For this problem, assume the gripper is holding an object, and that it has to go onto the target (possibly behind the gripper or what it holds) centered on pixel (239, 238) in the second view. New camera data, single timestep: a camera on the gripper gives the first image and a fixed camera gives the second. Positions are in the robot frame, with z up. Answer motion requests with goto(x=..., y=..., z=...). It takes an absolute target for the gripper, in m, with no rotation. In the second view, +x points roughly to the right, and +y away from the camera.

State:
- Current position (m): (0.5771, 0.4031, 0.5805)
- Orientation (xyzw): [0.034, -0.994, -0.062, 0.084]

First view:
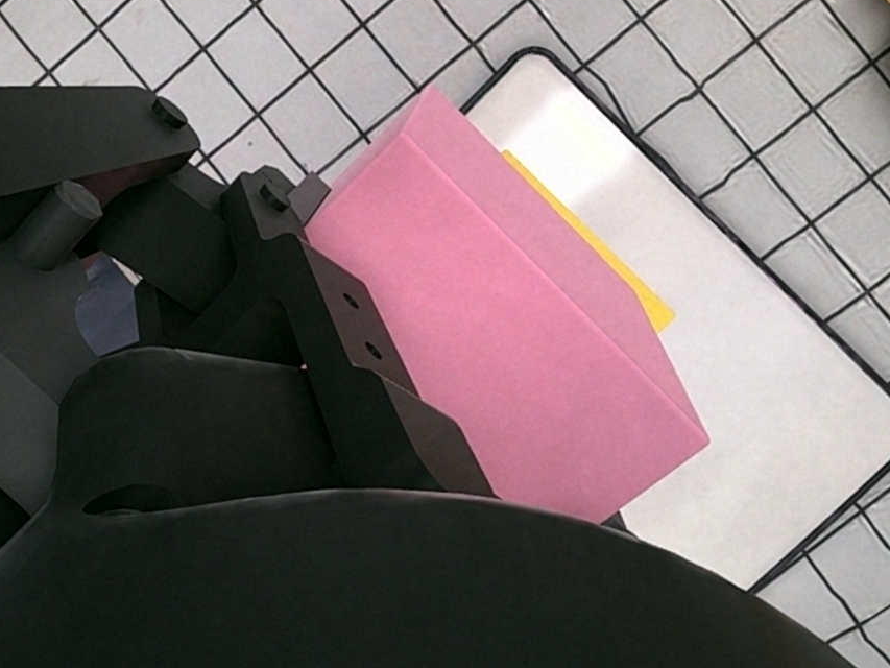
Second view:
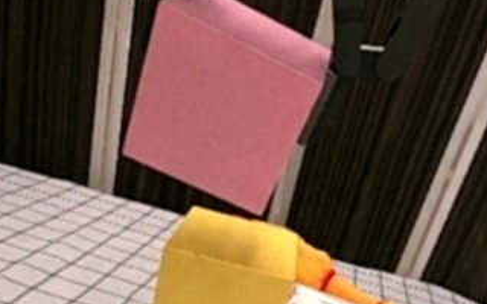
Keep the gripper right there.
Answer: goto(x=0.5771, y=0.4031, z=0.5805)
